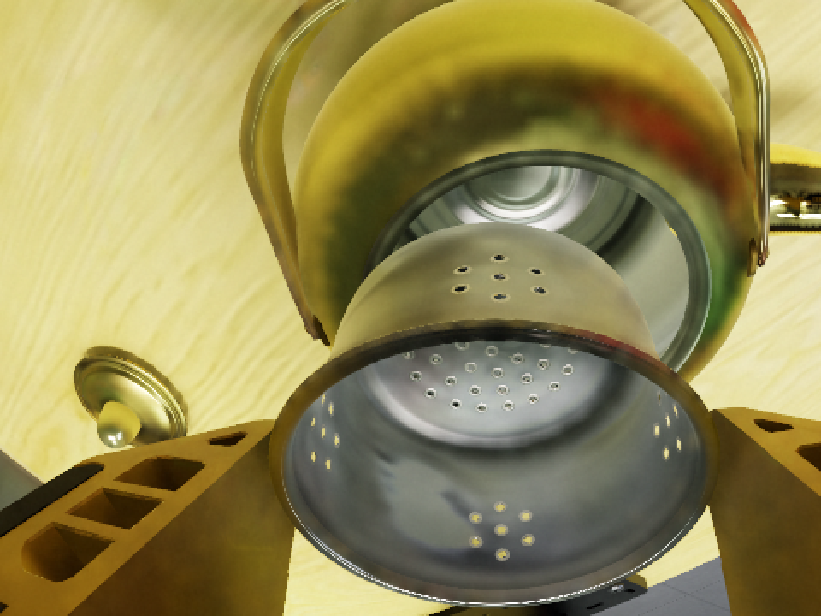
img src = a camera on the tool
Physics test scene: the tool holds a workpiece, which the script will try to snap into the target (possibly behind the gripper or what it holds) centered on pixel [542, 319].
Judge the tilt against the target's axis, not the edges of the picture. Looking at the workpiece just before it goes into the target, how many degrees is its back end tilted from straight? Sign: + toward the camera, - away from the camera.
+4°

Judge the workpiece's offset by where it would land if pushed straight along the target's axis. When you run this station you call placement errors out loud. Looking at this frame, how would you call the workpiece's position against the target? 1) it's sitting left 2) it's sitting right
1

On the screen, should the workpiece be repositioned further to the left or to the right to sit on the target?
It should be repositioned further to the right.

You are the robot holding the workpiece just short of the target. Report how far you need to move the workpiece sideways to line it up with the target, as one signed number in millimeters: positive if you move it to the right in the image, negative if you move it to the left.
+11 mm

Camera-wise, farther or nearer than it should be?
Farther

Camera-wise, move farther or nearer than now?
Nearer
